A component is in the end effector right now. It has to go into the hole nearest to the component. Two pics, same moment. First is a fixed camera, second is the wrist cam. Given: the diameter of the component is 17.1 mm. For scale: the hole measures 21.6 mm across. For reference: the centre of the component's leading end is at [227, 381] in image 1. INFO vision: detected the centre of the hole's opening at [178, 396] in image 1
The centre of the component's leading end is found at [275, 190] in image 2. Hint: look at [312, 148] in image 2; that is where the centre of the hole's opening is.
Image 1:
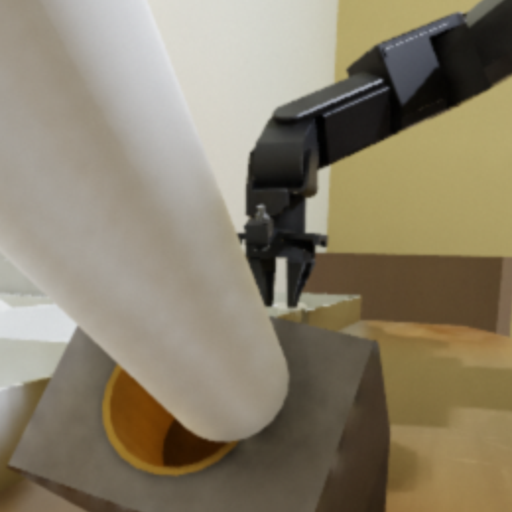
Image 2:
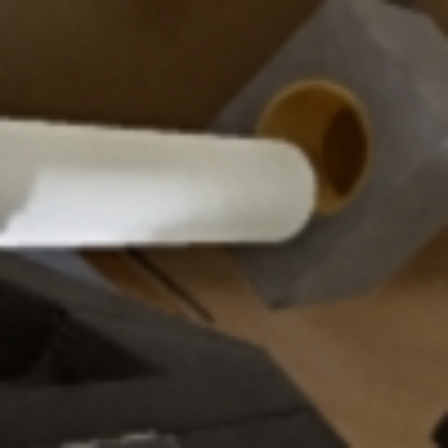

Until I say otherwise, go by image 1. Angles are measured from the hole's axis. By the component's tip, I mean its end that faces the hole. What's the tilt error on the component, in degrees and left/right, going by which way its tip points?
3° left

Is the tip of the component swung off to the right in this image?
No.
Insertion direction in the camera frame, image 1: [0.20, 0.39, 0.90]
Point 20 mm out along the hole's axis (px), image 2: [252, 144]
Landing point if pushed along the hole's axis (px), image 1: [236, 394]

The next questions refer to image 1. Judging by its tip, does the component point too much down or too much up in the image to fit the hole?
up
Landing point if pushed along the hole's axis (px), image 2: [289, 190]
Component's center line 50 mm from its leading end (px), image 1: [84, 167]
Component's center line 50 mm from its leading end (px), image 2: [66, 184]
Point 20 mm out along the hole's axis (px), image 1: [127, 334]

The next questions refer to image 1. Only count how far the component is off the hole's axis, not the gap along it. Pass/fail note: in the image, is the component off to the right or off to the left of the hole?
Off to the right

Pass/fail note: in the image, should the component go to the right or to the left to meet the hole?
To the left
